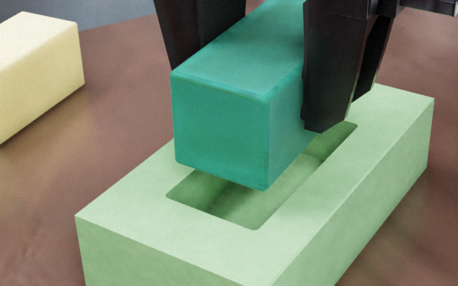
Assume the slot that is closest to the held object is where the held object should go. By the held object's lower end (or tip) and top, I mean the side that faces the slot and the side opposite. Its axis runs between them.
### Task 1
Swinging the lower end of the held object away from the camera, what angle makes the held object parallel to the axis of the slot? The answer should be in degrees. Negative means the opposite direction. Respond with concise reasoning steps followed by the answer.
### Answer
If it were straight, the held object would be seen about 59° from end-on
It's seen about 58° from end-on
Its top leans 59 - 58 = 1° closer to the camera, so its lower end points farther from the camera
Answer: -1
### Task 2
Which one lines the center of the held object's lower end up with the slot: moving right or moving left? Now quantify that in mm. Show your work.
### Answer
Lower end at [270, 126], slot at [267, 158]
Gap along the axis ≈ 7.5 mm
Pushed straight in, it lands at [271, 148]
Its miss has a component of 4.1 px right
Scale that way ≈ 3.38 px/mm
Offset = 4.1 / 3.38 = 1.2 mm
Answer: 1.2 mm left
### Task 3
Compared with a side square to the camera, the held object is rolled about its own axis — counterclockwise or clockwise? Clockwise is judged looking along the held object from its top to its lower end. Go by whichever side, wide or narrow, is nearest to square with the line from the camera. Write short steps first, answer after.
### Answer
Across its lower end, its midline runs from [228, 113] to [315, 139]
Square to the camera, that would run from [221, 125] to [320, 127]
So it's rolled about 28° clockwise
Answer: Clockwise
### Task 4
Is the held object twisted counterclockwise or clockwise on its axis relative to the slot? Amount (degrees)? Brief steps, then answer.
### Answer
Across its lower end, its midline runs from [228, 113] to [315, 139]
Matched to the slot, that would run from [229, 112] to [314, 140]
So it's rolled about 2° counterclockwise
Answer: 2° counterclockwise
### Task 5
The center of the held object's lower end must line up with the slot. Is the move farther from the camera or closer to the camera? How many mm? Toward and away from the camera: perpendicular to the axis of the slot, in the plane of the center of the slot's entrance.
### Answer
5.8 mm closer
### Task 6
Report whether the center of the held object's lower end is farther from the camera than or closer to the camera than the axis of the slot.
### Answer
Farther
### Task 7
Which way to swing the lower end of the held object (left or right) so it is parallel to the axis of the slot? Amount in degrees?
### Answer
1° right
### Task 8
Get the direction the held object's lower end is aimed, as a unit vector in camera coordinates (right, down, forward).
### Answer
[0.01, 0.84, 0.55]
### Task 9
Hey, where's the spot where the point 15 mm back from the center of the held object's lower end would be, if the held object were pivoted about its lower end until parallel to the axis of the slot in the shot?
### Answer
[270, 81]
